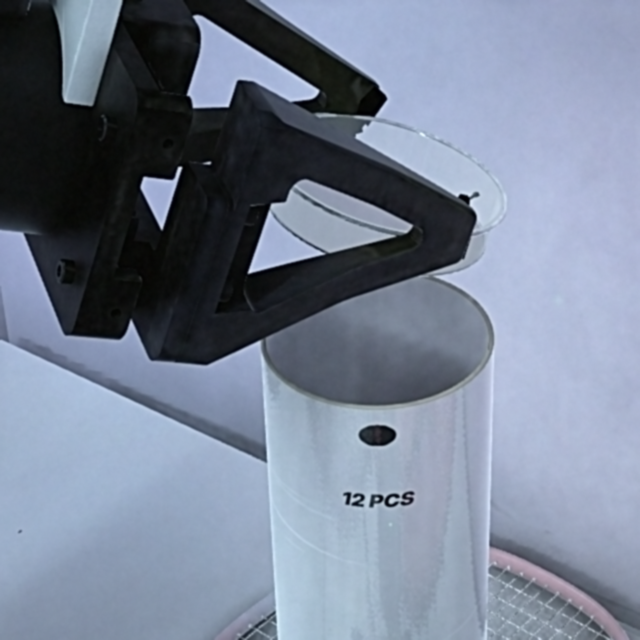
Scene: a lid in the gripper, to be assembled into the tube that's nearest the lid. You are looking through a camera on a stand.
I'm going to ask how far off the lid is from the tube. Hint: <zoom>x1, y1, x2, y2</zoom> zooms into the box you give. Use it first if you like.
<zoom>200, 40, 590, 430</zoom>
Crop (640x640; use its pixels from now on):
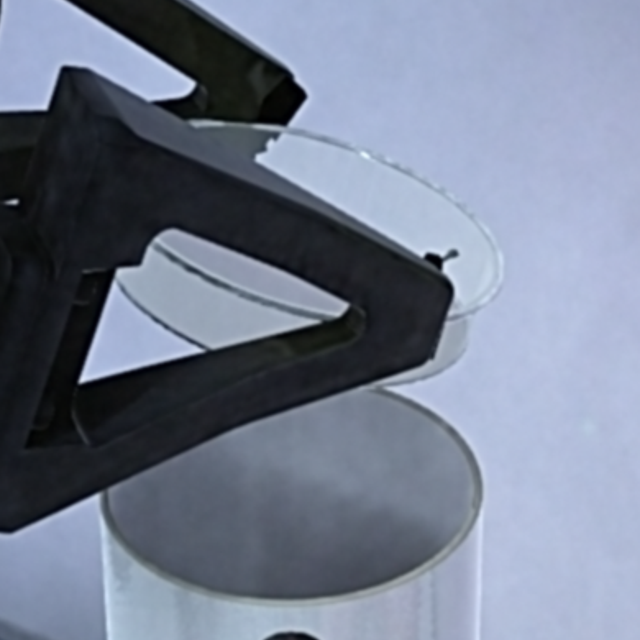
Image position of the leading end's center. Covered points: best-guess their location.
(286, 288)
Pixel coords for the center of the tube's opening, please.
(290, 484)
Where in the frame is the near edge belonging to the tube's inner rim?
(292, 599)
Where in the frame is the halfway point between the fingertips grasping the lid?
(350, 207)
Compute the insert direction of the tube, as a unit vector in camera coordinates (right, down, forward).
[0.03, 0.81, 0.59]
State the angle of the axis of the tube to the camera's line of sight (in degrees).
53
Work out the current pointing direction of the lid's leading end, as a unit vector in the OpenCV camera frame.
[-0.24, 0.83, 0.49]
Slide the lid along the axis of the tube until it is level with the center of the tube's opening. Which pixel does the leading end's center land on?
(290, 487)
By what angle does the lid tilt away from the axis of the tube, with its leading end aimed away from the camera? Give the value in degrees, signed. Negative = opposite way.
-6
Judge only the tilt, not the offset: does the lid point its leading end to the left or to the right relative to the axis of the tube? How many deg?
16° left
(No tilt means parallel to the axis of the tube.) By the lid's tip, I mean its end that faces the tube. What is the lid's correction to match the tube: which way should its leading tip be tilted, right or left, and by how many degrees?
Right, 16 degrees
